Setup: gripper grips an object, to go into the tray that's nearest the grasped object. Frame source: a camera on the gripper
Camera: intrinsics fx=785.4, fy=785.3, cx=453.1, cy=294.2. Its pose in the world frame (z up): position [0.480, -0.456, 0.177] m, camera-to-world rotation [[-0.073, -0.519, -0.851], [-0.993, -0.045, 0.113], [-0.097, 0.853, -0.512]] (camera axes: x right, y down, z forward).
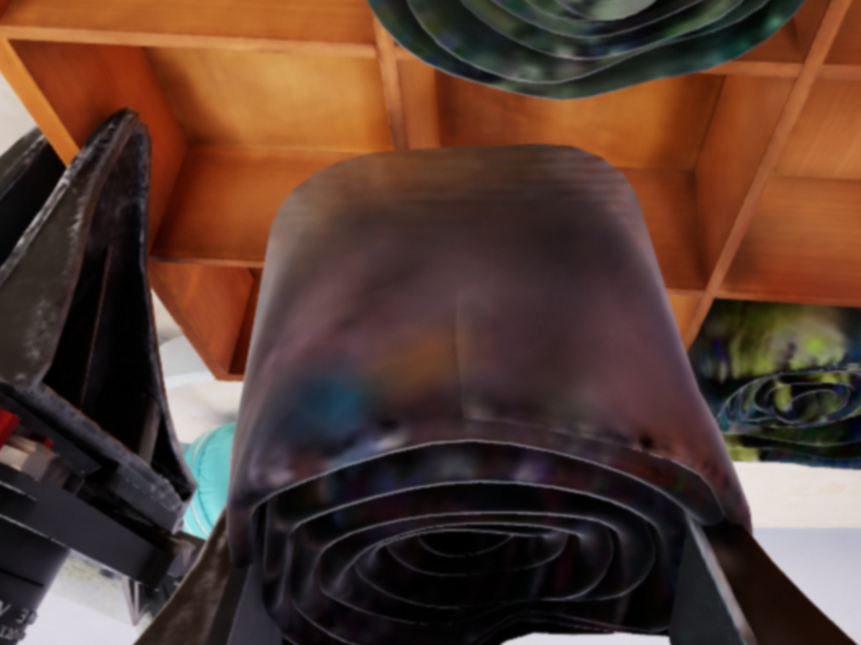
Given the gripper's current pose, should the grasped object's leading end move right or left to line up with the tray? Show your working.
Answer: Leading end at (458, 292), tray at (575, 194)
Gap along the axis ≈ 30.5 mm
Pushed straight in, it lands at (469, 187)
Its miss has a component of 105.6 px left
Scale that way ≈ 4.06 px/mm
Offset = 105.6 / 4.06 = 26.0 mm
Answer: right
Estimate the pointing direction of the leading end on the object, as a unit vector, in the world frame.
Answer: [-0.20, 0.15, -0.97]
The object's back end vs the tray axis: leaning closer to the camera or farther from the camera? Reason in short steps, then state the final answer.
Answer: If it were straight, the object would be seen about 59° from end-on
It's seen about 47° from end-on
Its back end leans 59 - 47 = 12° closer to the camera, so its leading end points farther from the camera
Answer: closer
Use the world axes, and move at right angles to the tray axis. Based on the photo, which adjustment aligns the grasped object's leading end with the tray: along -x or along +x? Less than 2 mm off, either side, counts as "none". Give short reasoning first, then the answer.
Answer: Move right ≈ 26.0 mm, along [-0.04, -1.00, 0.00]
Move farther from the camera ≈ 0.2 mm, along [-1.00, 0.04, 0.00]
x: 26.0 × -0.04 + 0.2 × -1.0 = -1.2 mm
Answer: none
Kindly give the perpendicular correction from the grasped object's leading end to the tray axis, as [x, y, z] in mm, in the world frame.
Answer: [-1.2, -26.0, 0.0]
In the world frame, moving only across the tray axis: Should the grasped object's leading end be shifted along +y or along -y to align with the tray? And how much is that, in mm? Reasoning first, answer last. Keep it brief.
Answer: Move right ≈ 26.0 mm, along [-0.04, -1.00, 0.00]
Move farther from the camera ≈ 0.2 mm, along [-1.00, 0.04, 0.00]
y: 26.0 × -1.0 + 0.2 × 0.04 = -26.0 mm
Answer: -y, 26.0 mm
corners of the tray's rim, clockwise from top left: (395, 60), (801, 75), (704, 291), (423, 273)
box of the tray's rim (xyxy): [395, 60, 801, 291]
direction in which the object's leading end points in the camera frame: [-0.04, -0.73, 0.69]
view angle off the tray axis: 51°
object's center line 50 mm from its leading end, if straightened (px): (434, 510)
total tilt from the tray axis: 15°
